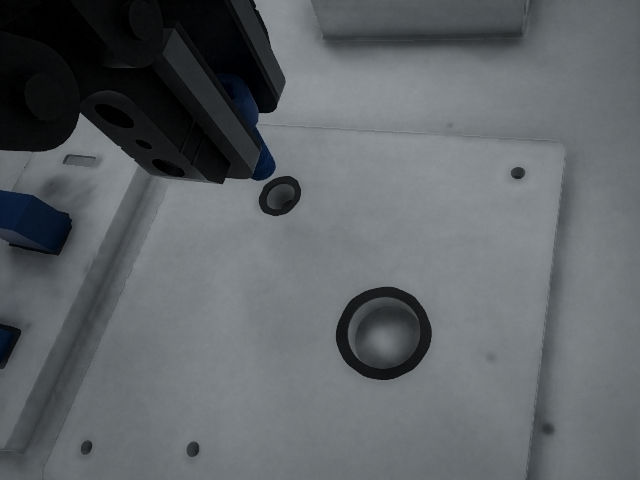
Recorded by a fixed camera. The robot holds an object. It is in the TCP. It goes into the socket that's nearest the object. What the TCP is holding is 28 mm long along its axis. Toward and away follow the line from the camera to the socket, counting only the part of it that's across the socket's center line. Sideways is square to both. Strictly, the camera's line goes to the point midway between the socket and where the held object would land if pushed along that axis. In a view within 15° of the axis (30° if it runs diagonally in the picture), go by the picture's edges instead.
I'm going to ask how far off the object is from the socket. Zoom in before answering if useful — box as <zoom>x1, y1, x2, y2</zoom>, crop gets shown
<zoom>230, 130, 330, 230</zoom>
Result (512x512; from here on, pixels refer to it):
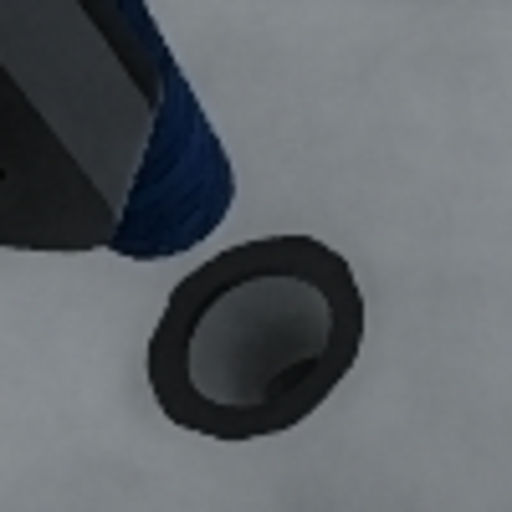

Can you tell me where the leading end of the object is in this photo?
(156, 194)

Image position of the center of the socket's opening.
(255, 336)

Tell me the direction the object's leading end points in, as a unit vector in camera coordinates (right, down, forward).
[0.20, 0.40, 0.90]

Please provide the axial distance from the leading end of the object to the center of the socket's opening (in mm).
13.9 mm

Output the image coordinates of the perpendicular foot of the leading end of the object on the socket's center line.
(156, 200)

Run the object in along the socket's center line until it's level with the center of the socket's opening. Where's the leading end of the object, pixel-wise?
(254, 330)
